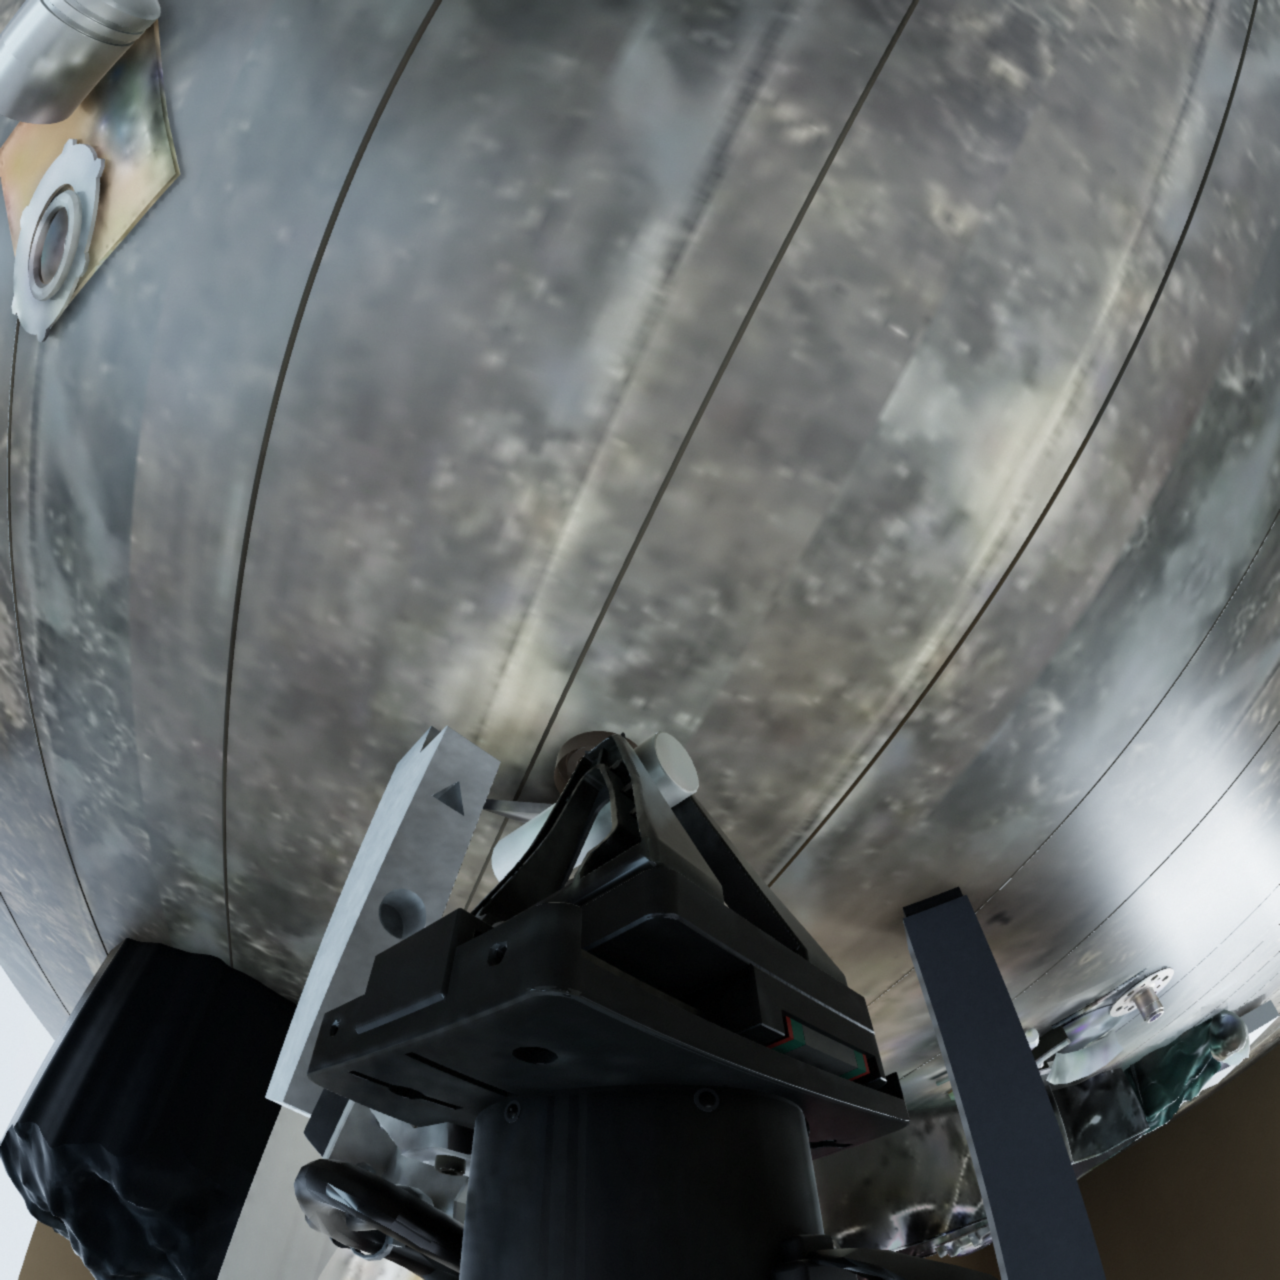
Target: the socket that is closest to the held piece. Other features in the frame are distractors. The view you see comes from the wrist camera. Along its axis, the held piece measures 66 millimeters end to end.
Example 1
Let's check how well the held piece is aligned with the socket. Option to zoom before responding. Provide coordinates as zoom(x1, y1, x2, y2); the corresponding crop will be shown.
zoom(240, 690, 670, 1120)
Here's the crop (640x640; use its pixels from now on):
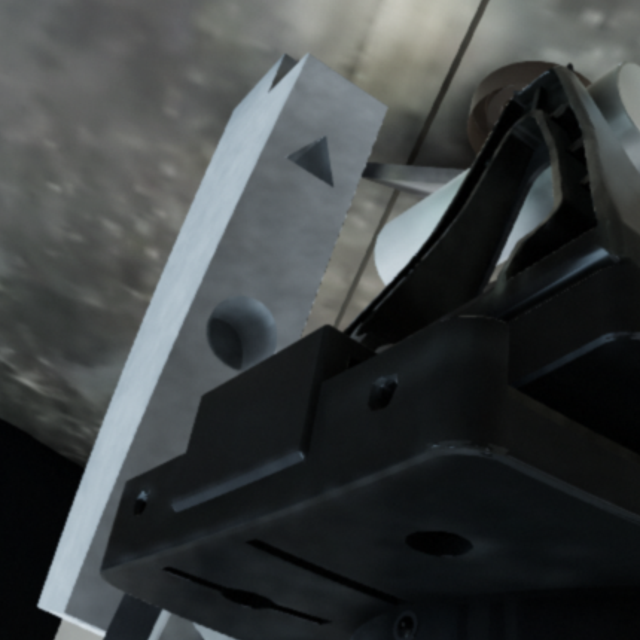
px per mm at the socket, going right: 3.5
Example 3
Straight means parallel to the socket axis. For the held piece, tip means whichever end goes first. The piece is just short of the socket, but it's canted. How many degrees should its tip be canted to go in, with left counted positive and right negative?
-9.3°
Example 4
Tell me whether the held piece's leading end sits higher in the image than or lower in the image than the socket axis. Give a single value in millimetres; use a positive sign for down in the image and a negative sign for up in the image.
1.3
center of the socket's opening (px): (243, 332)
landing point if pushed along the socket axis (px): (261, 343)
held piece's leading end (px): (408, 263)
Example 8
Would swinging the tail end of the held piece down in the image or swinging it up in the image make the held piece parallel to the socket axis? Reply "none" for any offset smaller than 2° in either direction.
down
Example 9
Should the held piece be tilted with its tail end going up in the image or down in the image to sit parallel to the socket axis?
down
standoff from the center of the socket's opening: 78.9 mm
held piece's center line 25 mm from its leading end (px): (492, 213)
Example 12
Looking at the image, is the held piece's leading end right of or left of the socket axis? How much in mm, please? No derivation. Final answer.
5.8 mm right
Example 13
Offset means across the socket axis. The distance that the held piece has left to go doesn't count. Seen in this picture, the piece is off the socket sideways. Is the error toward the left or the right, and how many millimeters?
Toward the right, 5.8 mm
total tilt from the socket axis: 13.4°
